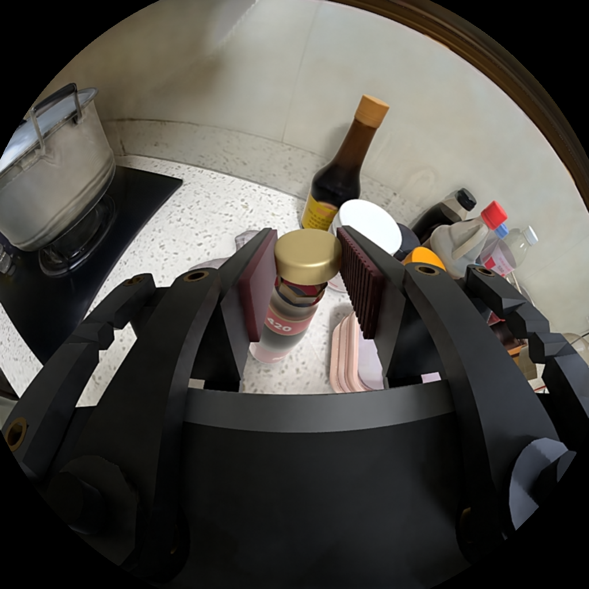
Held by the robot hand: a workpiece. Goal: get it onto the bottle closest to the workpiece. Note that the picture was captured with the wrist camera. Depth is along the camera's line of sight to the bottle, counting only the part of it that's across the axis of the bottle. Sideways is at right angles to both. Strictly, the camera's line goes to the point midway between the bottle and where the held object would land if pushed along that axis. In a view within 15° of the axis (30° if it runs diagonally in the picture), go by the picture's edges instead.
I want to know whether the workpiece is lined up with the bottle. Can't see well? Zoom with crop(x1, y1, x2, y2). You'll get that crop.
crop(250, 210, 360, 320)
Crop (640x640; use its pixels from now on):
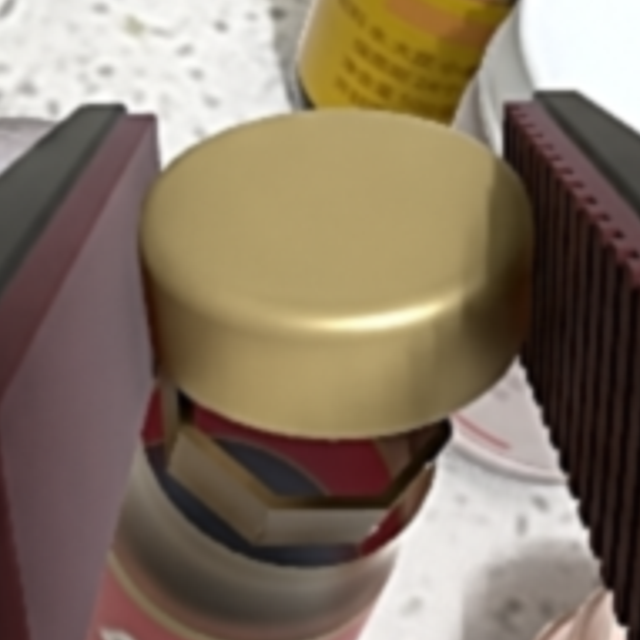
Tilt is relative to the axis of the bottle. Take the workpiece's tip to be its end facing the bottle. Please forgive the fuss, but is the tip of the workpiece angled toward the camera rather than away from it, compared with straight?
Yes
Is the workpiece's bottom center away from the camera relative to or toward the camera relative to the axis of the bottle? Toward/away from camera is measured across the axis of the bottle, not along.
Away
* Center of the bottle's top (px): (314, 381)
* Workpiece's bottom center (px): (337, 311)
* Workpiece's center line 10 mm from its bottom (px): (335, 217)
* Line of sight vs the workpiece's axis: 52°
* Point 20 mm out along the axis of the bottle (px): (375, 262)
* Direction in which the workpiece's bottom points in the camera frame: [0.06, 0.70, 0.71]
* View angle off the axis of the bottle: 33°
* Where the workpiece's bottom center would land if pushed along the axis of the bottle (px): (311, 364)
